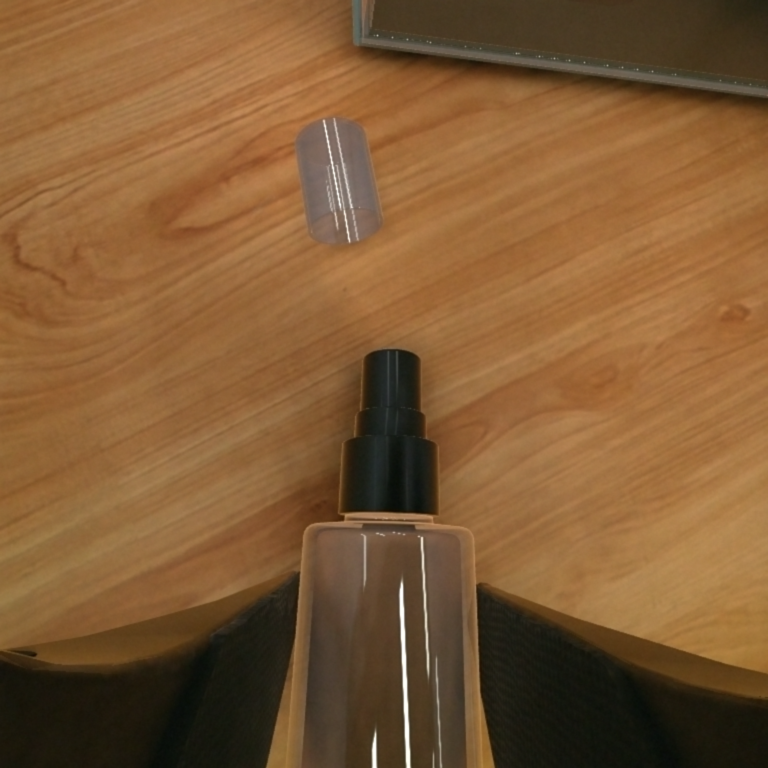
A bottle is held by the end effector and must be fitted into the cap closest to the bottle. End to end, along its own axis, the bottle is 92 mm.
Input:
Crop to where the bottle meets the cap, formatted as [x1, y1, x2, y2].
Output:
[80, 130, 540, 590]
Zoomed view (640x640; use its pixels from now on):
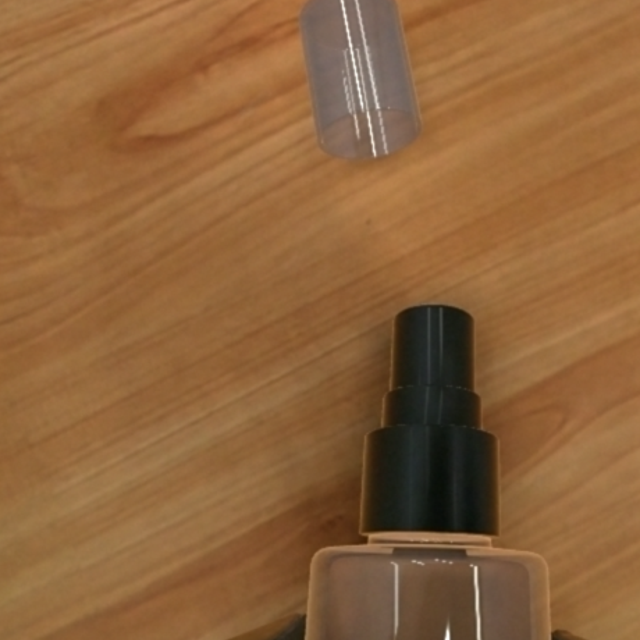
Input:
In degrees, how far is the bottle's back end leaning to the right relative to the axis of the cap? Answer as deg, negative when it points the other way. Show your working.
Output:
Leading end at (434, 318)
50 mm back along its center line: (428, 621)
If it were straight, that would be at (486, 604)
The difference has a component of 58.7 px to the left
At about 6.19 px/mm, that's 58.7 / 6.19 = 9.5 mm
Its back end leans asin(9.5 / 50) = 11° that way, so its leading end points to the right
Answer: -11
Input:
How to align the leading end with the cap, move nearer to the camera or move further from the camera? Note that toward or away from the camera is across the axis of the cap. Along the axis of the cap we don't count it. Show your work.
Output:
Leading end at (434, 318), cap at (369, 136)
Gap along the axis ≈ 34.9 mm
Pushed straight in, it lands at (400, 135)
Its miss has a component of 5.1 px further from the camera
Scale that way ≈ 2.5 px/mm
Offset = 5.1 / 2.5 = 2.0 mm
Answer: nearer
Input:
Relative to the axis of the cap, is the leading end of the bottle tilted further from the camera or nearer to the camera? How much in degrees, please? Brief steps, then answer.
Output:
If it were straight, the bottle would be seen about 80° from end-on
It's seen about 68° from end-on
Its back end leans 80 - 68 = 12° nearer to the camera, so its leading end points further from the camera
Answer: further, 12 deg
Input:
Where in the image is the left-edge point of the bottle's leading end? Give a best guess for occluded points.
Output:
(393, 318)
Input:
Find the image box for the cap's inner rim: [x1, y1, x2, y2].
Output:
[321, 110, 417, 158]
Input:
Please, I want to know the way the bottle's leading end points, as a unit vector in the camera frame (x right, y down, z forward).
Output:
[0.02, -0.94, 0.33]
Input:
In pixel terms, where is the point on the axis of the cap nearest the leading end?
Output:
(402, 322)
